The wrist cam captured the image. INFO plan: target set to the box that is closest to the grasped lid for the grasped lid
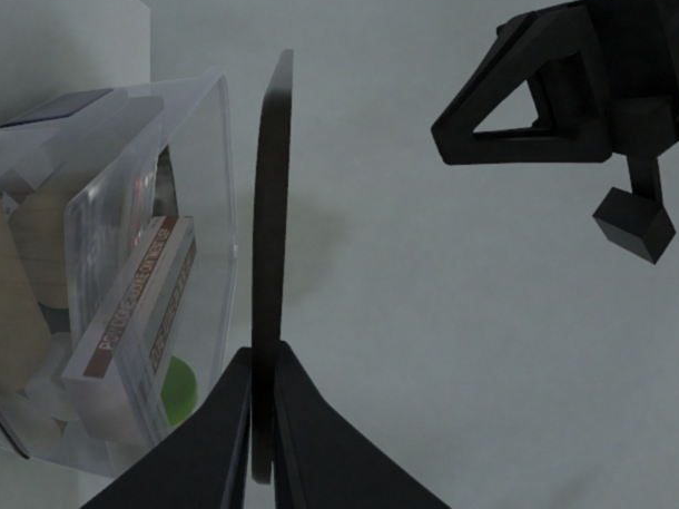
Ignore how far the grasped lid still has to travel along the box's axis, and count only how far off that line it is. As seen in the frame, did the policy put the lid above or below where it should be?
Above
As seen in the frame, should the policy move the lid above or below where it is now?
Below
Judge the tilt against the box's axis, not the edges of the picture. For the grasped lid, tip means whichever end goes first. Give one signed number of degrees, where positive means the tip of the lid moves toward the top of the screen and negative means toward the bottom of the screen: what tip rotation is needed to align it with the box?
-4
